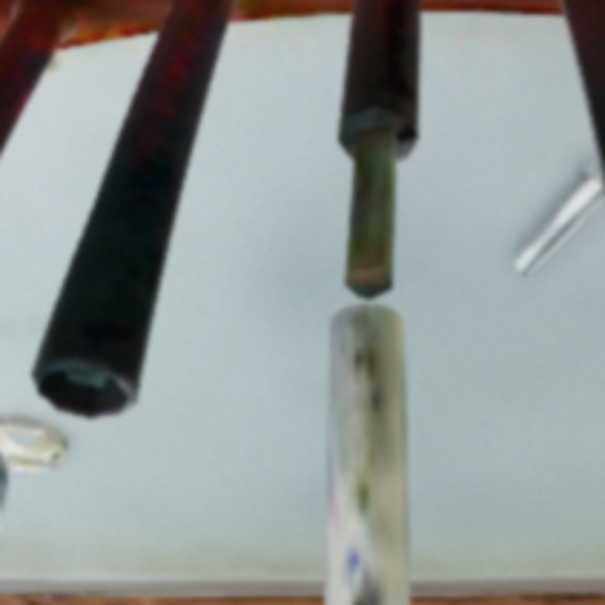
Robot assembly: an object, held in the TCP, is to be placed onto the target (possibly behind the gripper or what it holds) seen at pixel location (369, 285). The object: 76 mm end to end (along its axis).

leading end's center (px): (367, 324)
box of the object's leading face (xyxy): [330, 303, 404, 342]
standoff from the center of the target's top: 0.0062 m
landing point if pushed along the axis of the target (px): (367, 295)
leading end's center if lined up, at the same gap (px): (368, 314)

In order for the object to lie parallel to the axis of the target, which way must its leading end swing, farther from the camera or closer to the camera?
farther

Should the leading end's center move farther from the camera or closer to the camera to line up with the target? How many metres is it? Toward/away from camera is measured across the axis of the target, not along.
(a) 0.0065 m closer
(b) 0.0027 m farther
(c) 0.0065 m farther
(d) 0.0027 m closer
d
